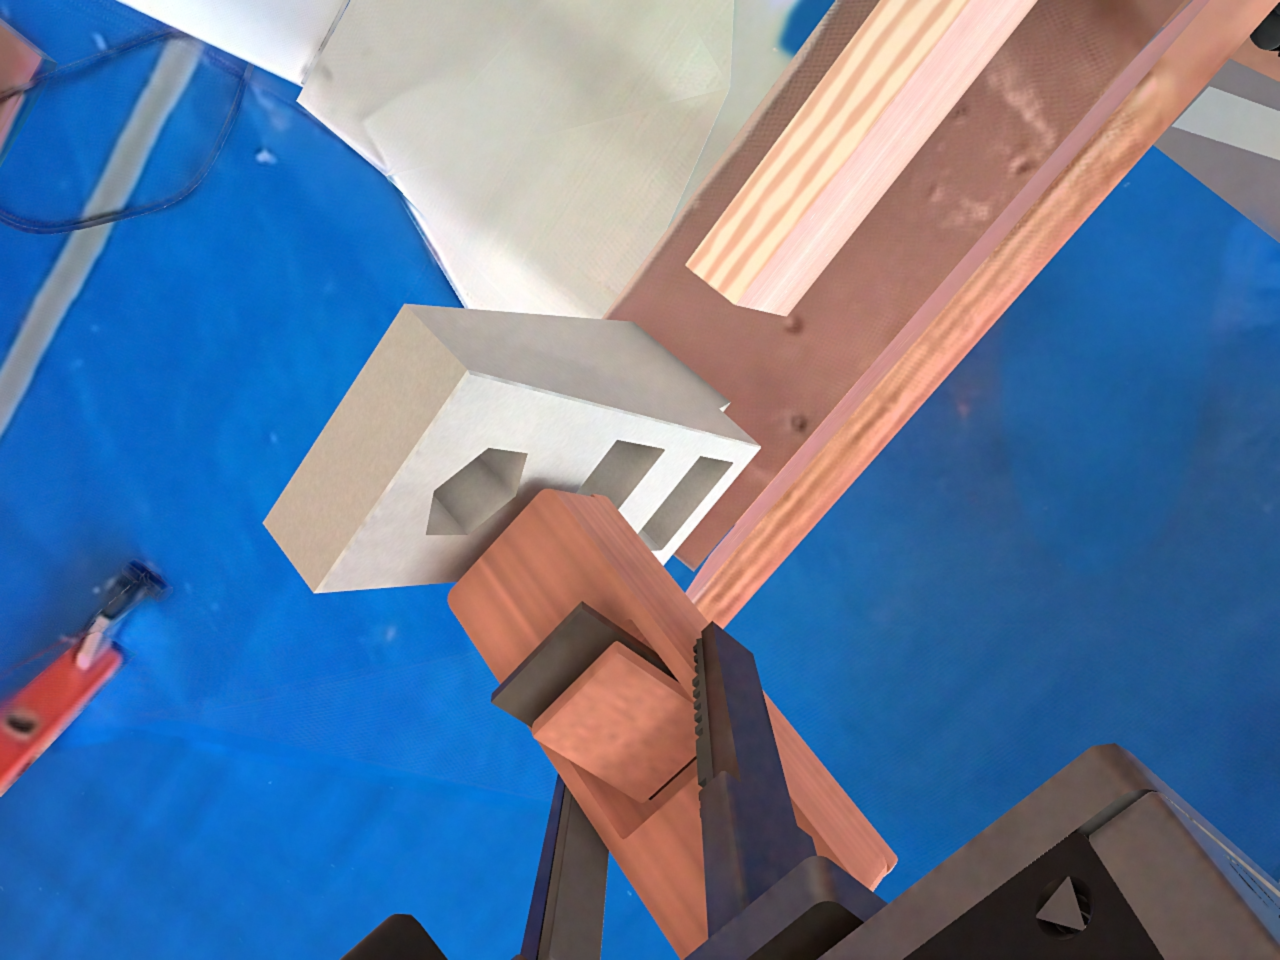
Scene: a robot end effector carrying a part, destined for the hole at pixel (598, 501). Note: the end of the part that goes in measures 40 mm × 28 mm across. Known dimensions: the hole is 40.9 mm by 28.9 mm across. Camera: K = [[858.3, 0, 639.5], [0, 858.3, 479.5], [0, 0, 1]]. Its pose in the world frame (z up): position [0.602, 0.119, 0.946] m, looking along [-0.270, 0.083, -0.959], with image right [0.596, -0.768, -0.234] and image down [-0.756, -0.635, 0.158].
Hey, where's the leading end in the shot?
[528, 544]

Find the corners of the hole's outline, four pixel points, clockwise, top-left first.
[617, 439], [665, 449], [583, 553], [527, 556]

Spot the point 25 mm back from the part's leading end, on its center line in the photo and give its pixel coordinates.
[583, 620]

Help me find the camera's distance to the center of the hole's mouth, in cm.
23.9 cm

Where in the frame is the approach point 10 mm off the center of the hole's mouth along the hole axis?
[622, 525]

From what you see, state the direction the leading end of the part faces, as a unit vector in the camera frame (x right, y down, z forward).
[-0.59, -0.70, 0.40]

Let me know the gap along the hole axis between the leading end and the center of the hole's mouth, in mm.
4.1

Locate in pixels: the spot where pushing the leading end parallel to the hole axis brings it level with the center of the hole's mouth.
[518, 533]

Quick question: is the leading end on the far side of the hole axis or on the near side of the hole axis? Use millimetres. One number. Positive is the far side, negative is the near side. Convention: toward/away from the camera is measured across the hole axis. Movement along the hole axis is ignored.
-19.9

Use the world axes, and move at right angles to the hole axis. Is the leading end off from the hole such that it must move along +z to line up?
no

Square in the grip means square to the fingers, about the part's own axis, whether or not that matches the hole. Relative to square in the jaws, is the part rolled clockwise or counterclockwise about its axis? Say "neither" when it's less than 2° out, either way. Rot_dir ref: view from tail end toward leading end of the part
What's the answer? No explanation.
neither

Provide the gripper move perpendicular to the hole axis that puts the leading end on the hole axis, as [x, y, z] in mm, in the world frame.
[12.0, -8.4, -25.3]

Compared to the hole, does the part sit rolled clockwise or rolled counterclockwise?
clockwise

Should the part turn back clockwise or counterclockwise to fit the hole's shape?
counterclockwise

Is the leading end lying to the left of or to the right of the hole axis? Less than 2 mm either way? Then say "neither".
left

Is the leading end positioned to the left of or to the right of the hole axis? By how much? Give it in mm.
21.4 mm left

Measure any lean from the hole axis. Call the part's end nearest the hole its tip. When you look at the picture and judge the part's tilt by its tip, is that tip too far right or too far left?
The tip is too far right.

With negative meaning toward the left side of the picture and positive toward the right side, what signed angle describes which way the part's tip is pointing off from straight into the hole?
+5°

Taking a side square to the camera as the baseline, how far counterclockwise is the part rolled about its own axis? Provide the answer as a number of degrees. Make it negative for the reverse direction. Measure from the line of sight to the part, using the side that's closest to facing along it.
+26

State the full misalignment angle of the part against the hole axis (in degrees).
5
